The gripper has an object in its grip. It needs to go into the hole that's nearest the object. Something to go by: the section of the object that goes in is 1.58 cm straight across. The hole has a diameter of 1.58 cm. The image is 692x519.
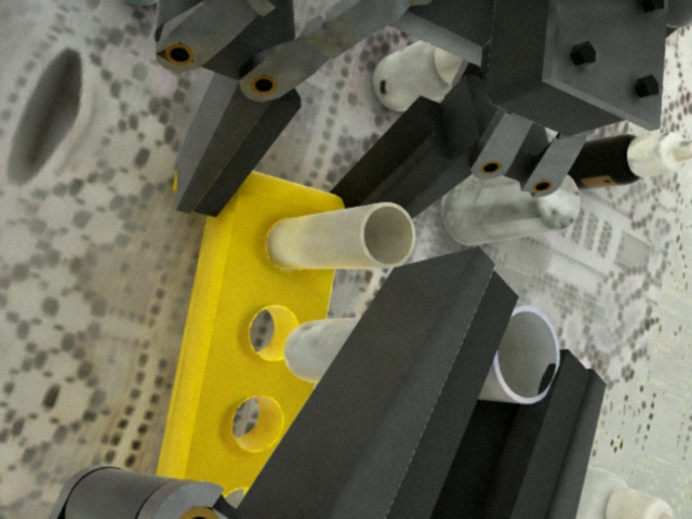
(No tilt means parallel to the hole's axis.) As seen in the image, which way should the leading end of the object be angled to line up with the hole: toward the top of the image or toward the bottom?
top
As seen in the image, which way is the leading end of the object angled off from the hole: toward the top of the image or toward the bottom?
bottom
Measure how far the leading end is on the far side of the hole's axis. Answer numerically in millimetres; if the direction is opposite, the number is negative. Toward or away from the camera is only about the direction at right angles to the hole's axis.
-5
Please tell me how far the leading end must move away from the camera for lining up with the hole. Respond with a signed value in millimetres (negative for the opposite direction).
5
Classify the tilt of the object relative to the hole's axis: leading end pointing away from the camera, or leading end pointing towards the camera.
towards
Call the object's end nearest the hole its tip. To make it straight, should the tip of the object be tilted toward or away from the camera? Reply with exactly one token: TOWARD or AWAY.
AWAY
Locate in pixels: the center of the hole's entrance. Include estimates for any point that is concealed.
(274, 333)
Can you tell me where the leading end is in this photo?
(303, 351)
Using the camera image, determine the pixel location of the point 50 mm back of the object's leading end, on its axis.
(429, 353)
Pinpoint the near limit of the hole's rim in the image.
(250, 327)
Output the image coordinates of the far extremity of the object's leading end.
(324, 355)
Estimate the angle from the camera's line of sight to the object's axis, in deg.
31 degrees
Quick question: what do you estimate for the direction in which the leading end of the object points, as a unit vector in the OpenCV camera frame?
[-0.56, 0.10, 0.82]
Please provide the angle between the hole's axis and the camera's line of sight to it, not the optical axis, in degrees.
25 degrees
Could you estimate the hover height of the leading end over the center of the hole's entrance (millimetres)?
30 mm
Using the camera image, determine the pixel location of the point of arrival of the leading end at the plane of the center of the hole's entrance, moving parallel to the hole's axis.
(257, 340)
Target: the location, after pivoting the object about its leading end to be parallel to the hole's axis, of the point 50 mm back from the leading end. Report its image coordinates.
(416, 377)
